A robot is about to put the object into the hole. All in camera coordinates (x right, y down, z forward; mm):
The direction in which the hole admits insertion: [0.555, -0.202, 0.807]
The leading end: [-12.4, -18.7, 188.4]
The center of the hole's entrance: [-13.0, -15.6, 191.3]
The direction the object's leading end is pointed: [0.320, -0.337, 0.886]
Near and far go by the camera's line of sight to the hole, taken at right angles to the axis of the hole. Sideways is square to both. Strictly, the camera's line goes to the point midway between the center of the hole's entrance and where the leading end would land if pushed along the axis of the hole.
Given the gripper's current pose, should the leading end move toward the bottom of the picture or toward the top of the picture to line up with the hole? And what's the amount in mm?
down, 3 mm

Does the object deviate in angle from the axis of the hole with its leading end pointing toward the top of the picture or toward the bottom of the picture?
up

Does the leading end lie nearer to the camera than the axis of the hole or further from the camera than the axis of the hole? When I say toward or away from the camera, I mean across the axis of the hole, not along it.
nearer

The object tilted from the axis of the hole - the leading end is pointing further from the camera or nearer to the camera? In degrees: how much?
further, 13°
